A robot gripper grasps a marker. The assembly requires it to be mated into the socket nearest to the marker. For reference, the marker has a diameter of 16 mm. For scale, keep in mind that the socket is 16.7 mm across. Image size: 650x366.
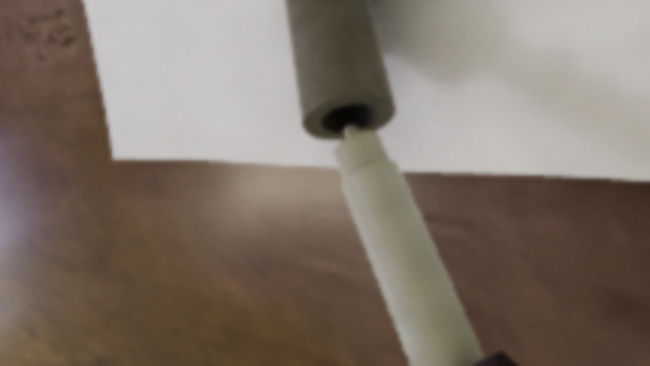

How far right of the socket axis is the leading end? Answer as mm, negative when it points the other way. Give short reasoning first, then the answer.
Leading end at [348, 125], socket at [349, 118]
Gap along the axis ≈ 3.2 mm
Pushed straight in, it lands at [346, 115]
Its miss has a component of 2.2 px left
Scale that way ≈ 3.51 px/mm
Offset = 2.2 / 3.51 = 0.6 mm
=> -0.6
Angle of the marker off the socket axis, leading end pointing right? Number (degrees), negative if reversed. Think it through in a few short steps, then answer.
Leading end at [348, 125]
50 mm back along its center line: [423, 305]
If it were straight, that would be at [385, 317]
The difference has a component of 39.5 px right
At about 4.32 px/mm, that's 39.5 / 4.32 = 9.1 mm
Its tail end leans asin(9.1 / 50) = 10° that way, so its leading end points left
=> -10
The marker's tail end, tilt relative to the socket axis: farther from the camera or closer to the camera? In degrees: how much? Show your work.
If it were straight, the marker would be seen about 63° from end-on
It's seen about 63° from end-on
Its tail end leans 63 - 63 = 0°
=> 0 degrees
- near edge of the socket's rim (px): [346, 105]
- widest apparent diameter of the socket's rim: 58 px
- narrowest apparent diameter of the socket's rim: 27 px
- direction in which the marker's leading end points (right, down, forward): [-0.34, -0.75, 0.57]
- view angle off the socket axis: 63 degrees
